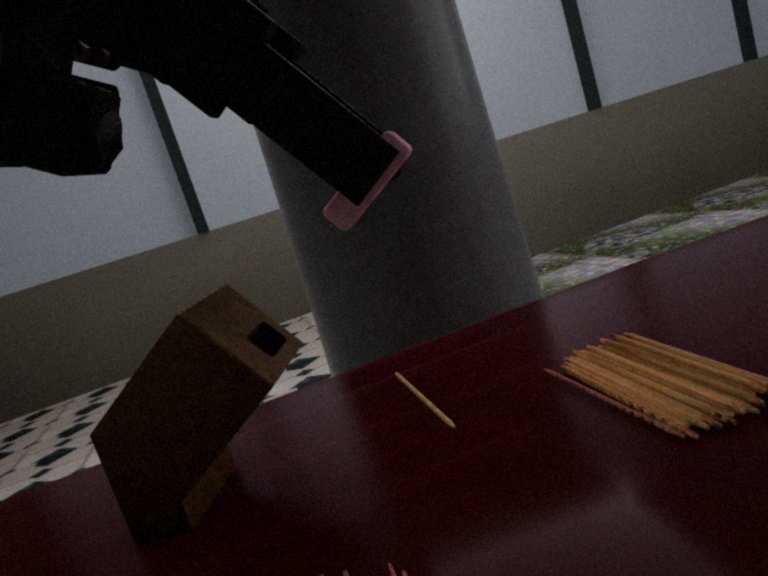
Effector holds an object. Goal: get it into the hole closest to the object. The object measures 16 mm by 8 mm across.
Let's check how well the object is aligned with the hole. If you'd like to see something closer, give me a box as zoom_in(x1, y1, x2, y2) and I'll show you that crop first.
zoom_in(140, 60, 470, 390)
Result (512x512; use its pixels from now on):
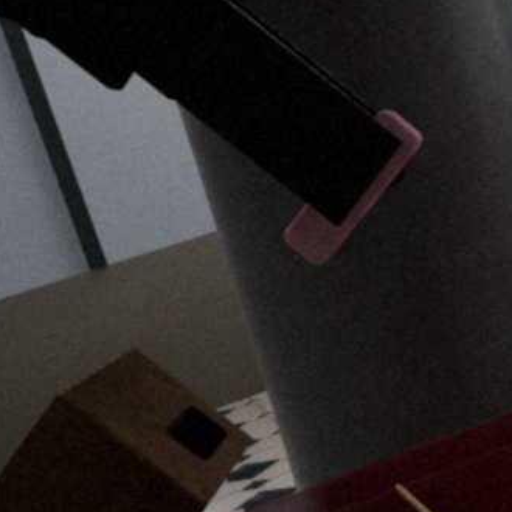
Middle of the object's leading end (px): (305, 248)
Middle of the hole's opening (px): (198, 432)
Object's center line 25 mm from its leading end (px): (402, 127)
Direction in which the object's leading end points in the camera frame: [-0.63, 0.74, 0.22]
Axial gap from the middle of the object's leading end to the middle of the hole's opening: 37 mm
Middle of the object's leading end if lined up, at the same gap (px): (325, 266)
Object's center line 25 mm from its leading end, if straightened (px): (399, 125)
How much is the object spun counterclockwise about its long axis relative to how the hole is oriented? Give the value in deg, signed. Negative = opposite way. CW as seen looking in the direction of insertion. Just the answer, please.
1
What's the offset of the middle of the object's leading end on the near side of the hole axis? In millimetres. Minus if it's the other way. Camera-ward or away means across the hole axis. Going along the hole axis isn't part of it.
-1
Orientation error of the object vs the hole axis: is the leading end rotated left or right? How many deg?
Left, 1°
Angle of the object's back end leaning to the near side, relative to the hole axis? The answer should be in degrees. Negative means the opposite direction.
0
